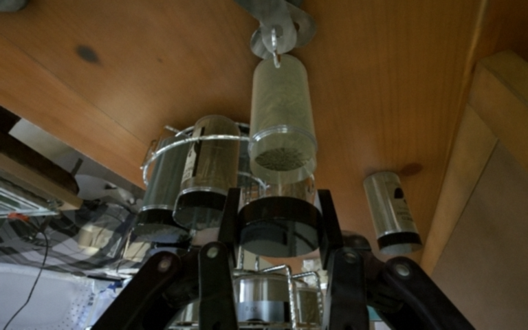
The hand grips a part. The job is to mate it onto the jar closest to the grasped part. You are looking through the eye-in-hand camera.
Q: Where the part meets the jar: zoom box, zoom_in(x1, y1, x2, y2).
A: zoom_in(200, 120, 350, 270)
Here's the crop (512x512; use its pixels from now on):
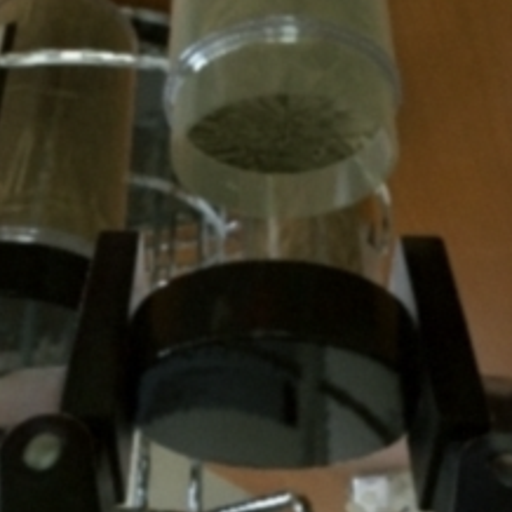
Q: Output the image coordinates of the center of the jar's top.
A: x=283, y=161
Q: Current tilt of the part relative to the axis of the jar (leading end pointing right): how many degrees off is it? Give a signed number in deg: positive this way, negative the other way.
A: 1
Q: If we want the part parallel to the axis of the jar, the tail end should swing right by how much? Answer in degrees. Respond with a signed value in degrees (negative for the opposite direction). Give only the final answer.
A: 1
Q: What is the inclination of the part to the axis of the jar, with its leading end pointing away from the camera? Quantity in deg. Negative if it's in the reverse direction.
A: 7
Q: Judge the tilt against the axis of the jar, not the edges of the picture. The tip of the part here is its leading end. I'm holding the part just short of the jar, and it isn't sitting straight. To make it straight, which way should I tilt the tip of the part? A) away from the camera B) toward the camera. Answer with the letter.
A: B
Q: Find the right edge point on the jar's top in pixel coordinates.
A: x=399, y=157
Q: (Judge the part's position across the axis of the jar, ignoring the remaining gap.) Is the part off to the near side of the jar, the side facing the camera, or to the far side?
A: far
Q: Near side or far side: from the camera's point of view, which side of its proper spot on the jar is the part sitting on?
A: Far side
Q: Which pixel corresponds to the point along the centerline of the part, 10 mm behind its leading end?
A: x=271, y=398
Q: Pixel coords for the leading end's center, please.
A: x=270, y=339
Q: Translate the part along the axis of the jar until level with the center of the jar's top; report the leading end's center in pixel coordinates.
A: x=266, y=169
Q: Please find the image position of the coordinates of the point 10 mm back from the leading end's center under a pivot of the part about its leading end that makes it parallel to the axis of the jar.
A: x=272, y=402
